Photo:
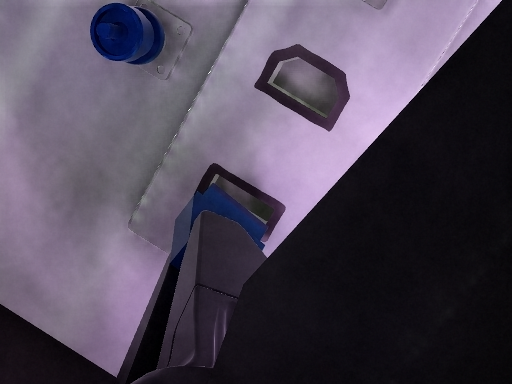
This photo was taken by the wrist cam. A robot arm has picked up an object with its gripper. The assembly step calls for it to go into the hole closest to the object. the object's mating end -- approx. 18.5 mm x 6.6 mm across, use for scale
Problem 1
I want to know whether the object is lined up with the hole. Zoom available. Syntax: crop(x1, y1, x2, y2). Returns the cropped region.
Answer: crop(200, 150, 320, 270)
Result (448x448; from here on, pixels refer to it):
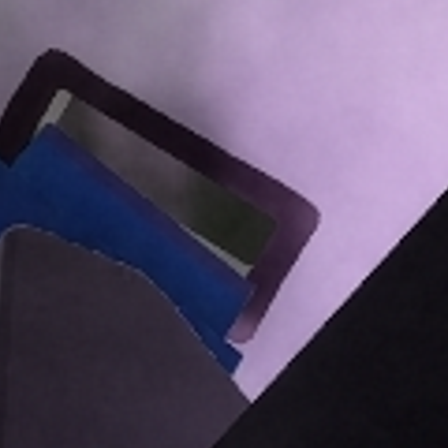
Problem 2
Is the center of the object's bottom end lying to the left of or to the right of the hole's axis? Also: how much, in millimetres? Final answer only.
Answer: right, 0.6 mm
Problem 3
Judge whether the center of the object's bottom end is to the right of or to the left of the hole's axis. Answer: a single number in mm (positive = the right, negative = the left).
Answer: 0.6
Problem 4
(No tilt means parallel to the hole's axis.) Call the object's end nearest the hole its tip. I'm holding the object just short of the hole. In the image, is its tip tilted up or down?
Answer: Up
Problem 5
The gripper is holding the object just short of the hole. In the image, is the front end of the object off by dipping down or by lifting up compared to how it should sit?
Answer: up
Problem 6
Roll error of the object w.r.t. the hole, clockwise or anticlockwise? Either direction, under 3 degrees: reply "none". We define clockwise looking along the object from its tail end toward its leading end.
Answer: clockwise
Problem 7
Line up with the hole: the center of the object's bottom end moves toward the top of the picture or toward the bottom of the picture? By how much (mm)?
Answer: up, 0.8 mm
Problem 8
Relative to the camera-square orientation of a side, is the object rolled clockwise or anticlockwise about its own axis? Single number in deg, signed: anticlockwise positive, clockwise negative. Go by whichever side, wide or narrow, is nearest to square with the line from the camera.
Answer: -3.5
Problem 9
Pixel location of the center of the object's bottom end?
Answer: [128, 234]
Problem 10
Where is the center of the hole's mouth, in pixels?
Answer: [145, 194]
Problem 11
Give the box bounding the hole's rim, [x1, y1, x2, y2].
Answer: [10, 85, 281, 303]
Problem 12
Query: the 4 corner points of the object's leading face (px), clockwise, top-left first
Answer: [49, 120], [256, 286], [204, 344], [1, 182]
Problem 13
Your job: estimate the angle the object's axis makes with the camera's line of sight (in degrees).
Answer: 34.3 degrees
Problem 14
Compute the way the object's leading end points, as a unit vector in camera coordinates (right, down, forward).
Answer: [0.30, -0.43, 0.85]
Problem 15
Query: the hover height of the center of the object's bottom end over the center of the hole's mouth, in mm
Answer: 9.5 mm
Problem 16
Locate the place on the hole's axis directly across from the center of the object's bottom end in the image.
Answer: [119, 223]
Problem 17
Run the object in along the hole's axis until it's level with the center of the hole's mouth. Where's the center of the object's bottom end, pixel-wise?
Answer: [153, 205]
